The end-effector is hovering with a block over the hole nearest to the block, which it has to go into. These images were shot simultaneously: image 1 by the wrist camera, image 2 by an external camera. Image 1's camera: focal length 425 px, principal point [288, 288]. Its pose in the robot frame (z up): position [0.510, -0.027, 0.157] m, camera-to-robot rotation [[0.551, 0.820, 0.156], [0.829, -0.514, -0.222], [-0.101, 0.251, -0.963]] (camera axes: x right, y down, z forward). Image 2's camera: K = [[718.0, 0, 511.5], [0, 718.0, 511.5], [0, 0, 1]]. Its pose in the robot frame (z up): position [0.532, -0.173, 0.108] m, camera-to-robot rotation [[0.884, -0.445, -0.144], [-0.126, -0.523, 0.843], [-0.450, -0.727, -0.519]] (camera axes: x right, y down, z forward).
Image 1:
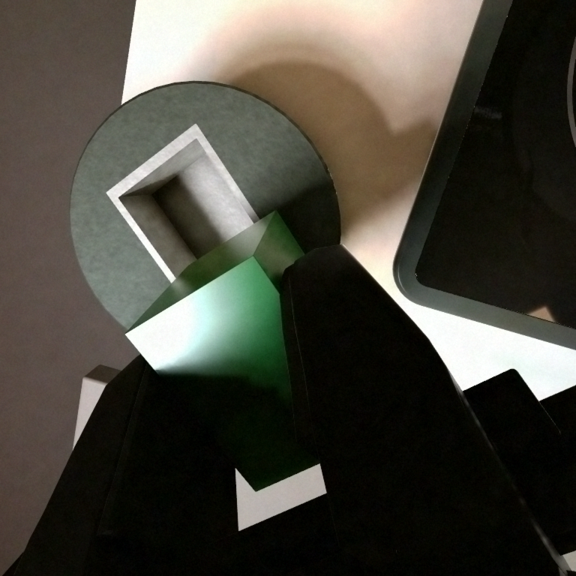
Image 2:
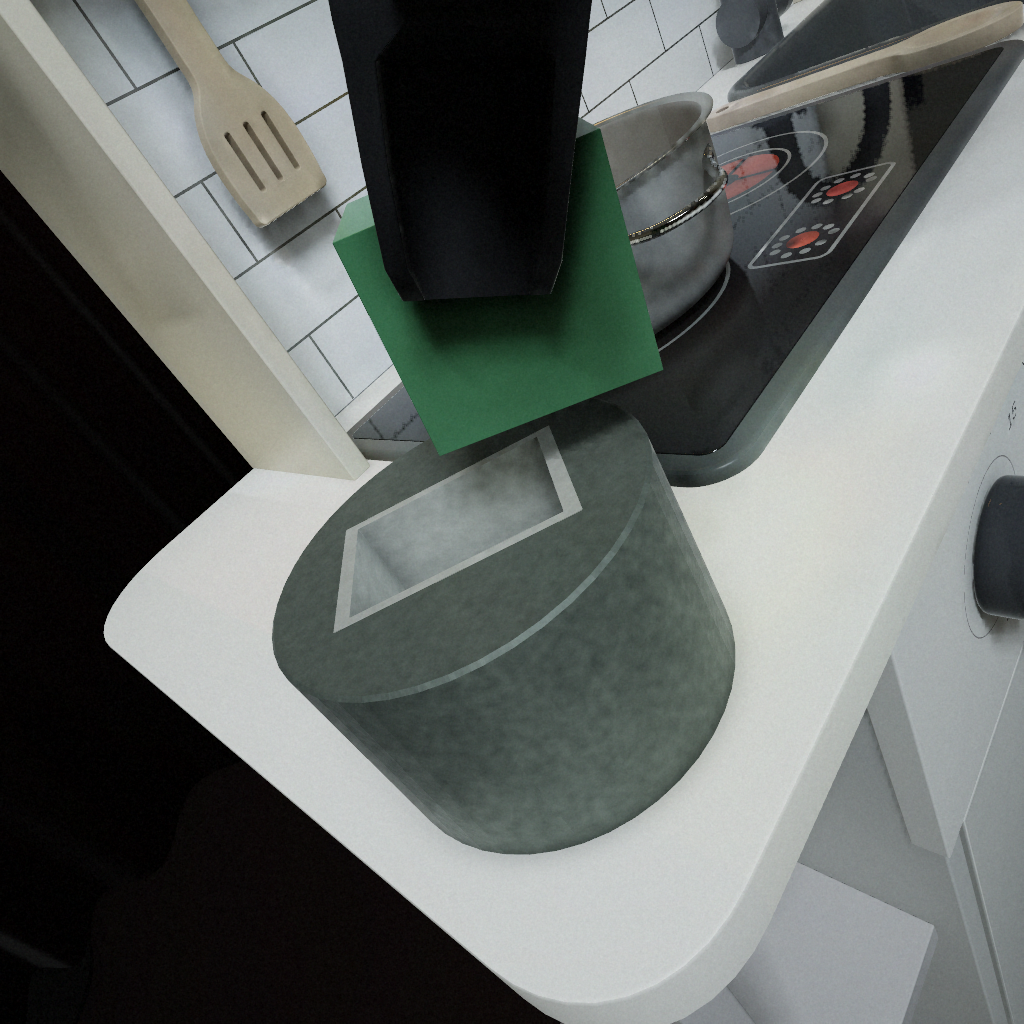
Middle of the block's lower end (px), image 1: [275, 303]
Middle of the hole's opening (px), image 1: [200, 232]
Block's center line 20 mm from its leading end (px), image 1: [265, 341]
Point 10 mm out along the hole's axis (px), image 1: [188, 237]
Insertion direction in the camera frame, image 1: [0.10, -0.25, 0.96]
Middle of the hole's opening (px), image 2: [449, 521]
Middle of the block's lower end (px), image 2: [538, 381]
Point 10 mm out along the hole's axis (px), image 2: [420, 479]
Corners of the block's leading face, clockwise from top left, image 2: [435, 390], [624, 315], [663, 370], [439, 456]
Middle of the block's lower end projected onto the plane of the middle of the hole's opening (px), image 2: [565, 433]
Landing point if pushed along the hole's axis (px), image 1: [280, 290]

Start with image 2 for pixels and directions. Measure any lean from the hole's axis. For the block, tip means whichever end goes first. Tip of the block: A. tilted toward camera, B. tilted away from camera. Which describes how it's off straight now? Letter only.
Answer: B

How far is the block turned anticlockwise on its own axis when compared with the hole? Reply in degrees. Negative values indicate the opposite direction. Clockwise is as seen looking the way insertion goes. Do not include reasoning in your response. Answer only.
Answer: -2

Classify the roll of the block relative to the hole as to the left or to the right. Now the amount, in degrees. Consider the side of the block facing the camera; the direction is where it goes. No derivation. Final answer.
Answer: 2 deg left

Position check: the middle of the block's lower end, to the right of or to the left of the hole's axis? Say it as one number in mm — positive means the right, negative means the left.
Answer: 26

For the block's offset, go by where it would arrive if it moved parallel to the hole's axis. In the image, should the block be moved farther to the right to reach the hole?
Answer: No

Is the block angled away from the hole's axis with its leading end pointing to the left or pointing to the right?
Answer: Left

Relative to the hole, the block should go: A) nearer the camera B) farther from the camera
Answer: A

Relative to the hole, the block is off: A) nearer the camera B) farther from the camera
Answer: B

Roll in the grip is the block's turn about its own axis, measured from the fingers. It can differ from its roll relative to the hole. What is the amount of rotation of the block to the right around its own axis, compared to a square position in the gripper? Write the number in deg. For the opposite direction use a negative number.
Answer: -1

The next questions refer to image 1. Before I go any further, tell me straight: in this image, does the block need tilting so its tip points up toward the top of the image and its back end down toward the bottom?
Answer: No
